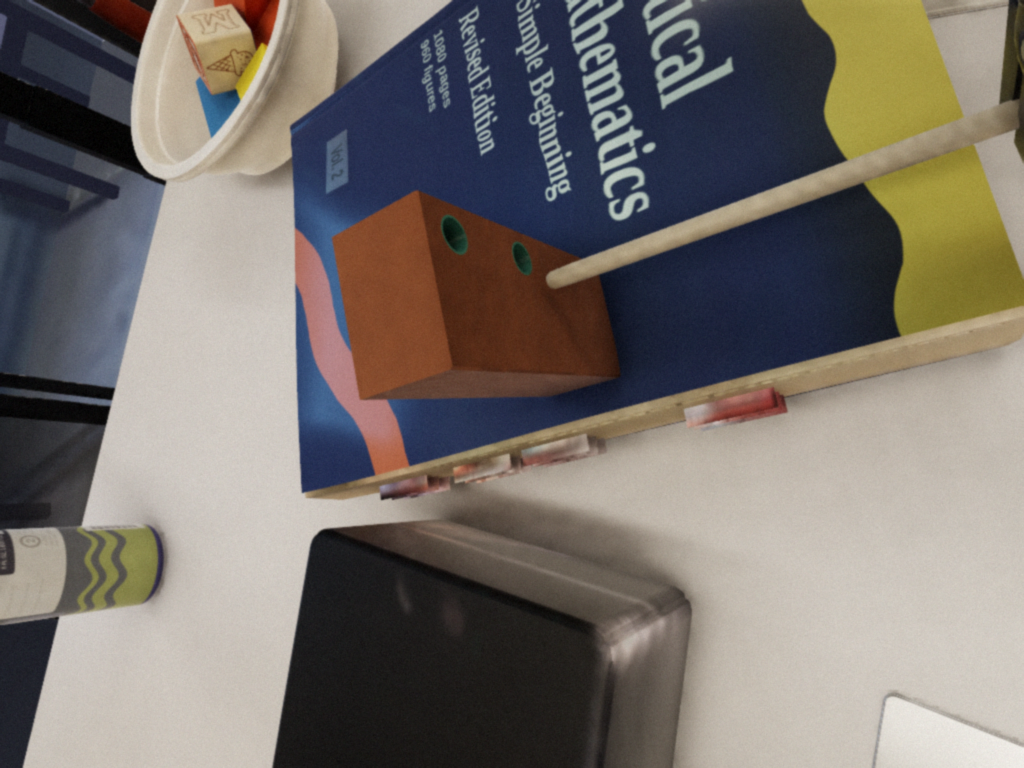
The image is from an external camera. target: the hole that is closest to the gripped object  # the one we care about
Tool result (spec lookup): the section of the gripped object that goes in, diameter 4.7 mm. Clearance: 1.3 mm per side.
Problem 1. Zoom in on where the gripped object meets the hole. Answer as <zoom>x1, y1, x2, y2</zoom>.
<zoom>460, 190, 620, 350</zoom>
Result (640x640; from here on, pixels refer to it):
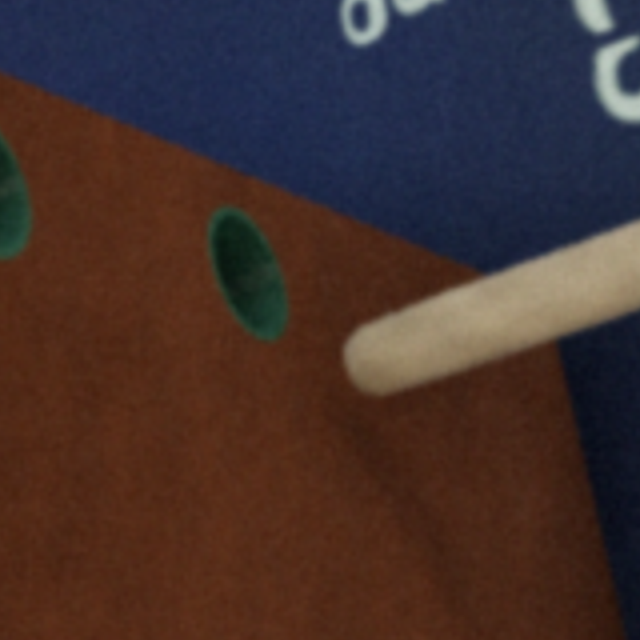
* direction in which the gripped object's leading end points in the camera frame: [-0.86, 0.24, 0.45]
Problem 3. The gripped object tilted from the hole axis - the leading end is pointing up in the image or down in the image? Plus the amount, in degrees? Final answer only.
1.6° up
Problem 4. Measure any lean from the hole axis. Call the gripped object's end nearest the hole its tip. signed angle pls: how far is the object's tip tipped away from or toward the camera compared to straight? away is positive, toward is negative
-4.1°
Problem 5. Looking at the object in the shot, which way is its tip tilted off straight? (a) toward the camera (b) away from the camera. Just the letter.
a
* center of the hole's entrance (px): (248,274)
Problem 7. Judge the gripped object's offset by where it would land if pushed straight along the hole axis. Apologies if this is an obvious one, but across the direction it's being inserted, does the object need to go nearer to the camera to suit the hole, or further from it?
nearer
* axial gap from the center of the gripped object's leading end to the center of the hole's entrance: 2.3 mm
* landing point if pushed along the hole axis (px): (325,379)
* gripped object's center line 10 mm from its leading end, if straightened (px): (502,310)
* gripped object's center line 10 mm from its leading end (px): (507,312)
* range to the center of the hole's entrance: 14.6 cm
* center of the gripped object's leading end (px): (356,366)
